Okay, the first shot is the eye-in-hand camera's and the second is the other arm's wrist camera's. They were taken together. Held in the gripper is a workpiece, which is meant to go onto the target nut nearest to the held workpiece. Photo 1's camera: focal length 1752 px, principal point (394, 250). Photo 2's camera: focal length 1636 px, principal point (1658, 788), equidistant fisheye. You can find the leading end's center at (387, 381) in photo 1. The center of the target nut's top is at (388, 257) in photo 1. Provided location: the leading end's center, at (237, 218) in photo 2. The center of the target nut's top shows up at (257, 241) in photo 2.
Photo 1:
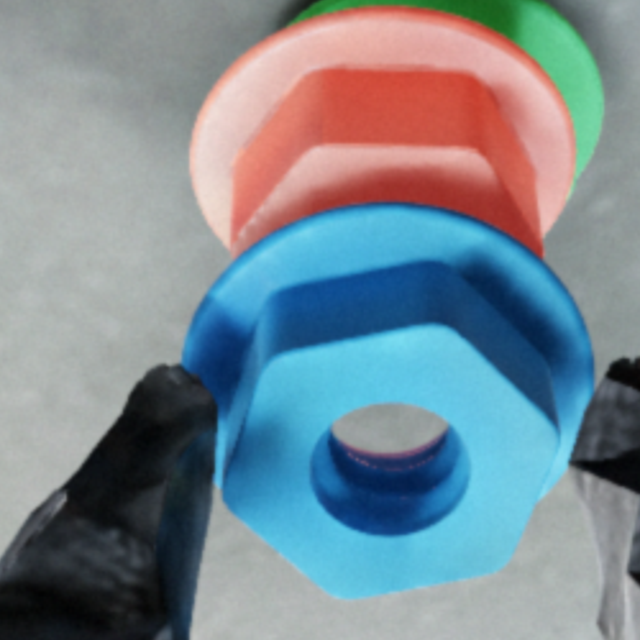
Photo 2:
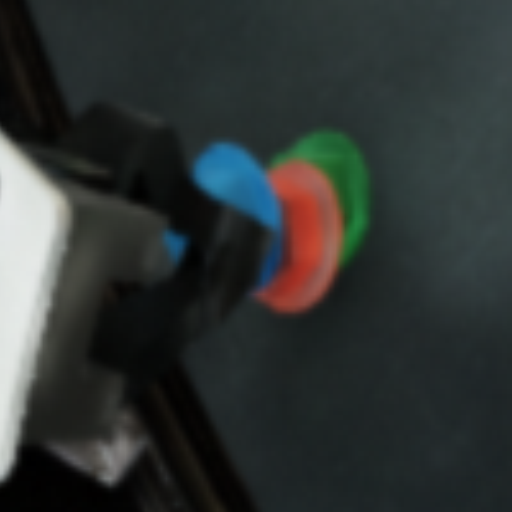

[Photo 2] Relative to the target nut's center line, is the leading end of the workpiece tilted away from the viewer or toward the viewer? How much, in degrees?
5° toward
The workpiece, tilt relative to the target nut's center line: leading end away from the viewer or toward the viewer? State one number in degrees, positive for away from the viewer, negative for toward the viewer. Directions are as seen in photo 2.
-5
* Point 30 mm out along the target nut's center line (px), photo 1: (402, 549)
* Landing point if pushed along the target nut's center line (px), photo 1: (383, 306)
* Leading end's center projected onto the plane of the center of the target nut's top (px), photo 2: (263, 215)
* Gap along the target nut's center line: 9 mm
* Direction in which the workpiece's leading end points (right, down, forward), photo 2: [0.08, -0.57, 0.82]
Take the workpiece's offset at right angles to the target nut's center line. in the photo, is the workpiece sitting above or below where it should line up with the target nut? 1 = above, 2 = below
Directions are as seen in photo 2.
1
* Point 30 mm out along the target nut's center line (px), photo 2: (164, 253)
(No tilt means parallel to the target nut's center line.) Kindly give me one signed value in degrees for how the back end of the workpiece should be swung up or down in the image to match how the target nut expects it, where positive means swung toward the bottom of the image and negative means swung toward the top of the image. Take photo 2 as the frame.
-16°
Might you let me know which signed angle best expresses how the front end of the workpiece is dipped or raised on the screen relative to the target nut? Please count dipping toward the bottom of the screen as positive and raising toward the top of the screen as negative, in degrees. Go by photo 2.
-16°
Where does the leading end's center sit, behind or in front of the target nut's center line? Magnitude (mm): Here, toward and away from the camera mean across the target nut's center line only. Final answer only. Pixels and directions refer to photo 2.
2 mm in front
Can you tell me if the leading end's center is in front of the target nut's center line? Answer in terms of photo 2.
Yes
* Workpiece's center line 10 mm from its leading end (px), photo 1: (389, 450)
